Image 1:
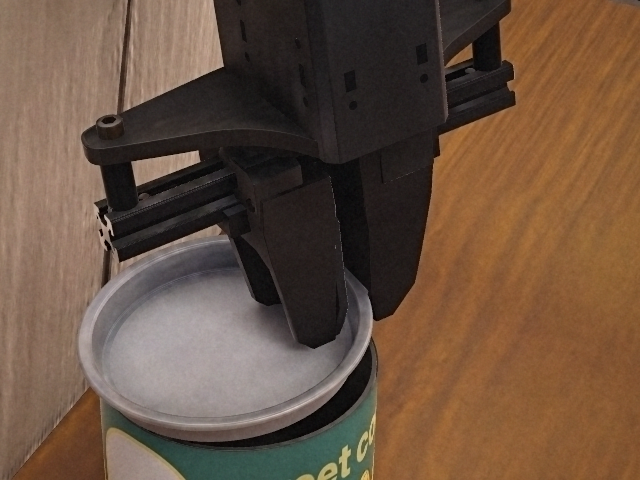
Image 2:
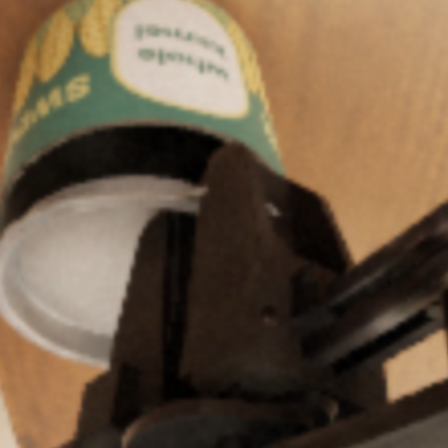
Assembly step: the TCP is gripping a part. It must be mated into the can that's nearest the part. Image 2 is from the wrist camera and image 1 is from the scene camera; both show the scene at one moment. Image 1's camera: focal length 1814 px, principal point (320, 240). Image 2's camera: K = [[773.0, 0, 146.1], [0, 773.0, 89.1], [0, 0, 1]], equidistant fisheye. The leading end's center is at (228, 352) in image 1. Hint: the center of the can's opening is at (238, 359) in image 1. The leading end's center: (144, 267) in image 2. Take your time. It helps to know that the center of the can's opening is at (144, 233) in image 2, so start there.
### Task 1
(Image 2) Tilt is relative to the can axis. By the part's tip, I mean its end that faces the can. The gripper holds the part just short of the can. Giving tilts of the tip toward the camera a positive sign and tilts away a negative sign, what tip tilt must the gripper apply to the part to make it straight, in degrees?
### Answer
-4.2°

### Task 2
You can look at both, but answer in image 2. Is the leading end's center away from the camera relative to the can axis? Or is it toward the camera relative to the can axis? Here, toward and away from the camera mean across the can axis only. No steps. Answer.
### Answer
Away

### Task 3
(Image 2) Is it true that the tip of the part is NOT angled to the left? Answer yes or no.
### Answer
yes

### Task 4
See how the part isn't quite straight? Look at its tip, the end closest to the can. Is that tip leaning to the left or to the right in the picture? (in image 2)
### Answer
Right
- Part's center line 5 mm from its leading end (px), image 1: (225, 335)
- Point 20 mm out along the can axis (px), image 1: (237, 291)
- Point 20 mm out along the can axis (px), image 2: (147, 306)
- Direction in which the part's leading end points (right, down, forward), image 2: [0.04, -0.66, 0.75]
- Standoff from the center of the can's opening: 5.6 mm
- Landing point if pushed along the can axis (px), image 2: (143, 247)
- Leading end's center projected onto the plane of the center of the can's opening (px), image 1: (228, 371)

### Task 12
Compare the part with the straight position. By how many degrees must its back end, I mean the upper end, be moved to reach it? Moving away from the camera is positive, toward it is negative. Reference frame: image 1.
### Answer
+1.9°

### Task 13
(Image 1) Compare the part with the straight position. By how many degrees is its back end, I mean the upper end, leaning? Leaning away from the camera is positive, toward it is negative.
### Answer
-1.9°
